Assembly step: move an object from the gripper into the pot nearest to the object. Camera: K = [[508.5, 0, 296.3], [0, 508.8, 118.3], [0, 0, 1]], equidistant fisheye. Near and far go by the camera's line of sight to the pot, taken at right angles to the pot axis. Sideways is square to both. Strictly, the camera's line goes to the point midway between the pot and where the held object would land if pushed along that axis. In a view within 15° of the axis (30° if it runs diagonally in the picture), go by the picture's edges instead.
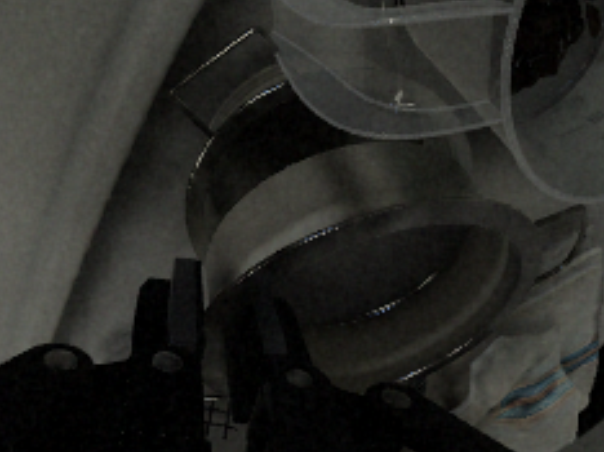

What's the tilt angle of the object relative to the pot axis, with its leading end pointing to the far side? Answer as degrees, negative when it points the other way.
-11
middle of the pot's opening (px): (338, 211)
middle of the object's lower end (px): (346, 249)
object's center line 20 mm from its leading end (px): (367, 302)
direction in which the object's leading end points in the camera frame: [-0.22, -0.58, 0.78]
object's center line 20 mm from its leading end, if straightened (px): (365, 295)
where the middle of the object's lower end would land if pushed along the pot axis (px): (332, 215)
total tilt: 11 degrees
